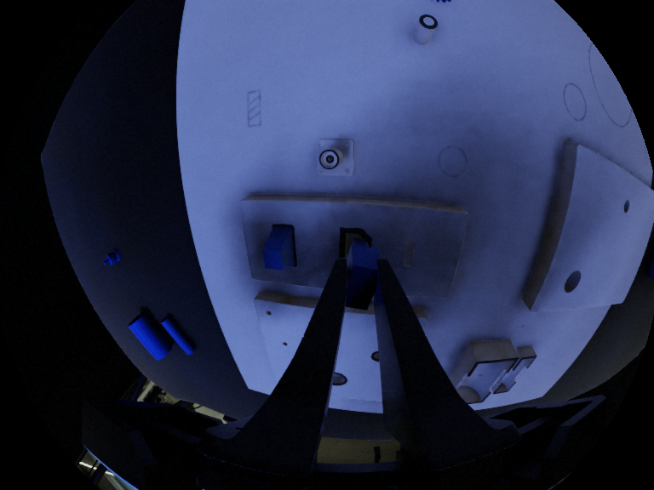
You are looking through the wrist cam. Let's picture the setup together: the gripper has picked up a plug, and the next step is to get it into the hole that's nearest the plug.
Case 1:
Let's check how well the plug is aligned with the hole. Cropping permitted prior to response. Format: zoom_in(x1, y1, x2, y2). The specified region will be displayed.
zoom_in(310, 210, 410, 310)
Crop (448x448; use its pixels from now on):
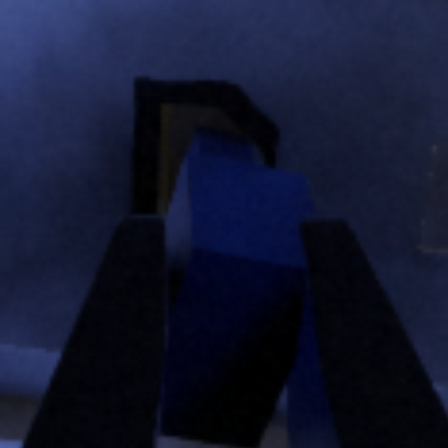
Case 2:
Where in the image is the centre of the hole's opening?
[199, 184]
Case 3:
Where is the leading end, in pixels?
[211, 198]
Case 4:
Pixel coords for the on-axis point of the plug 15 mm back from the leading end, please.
[219, 279]
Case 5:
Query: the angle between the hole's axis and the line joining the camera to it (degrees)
27°
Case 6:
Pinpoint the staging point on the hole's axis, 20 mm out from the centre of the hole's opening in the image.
[180, 278]
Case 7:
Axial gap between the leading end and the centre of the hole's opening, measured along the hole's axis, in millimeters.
2.7 mm
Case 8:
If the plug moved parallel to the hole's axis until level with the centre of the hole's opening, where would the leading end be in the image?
[212, 187]
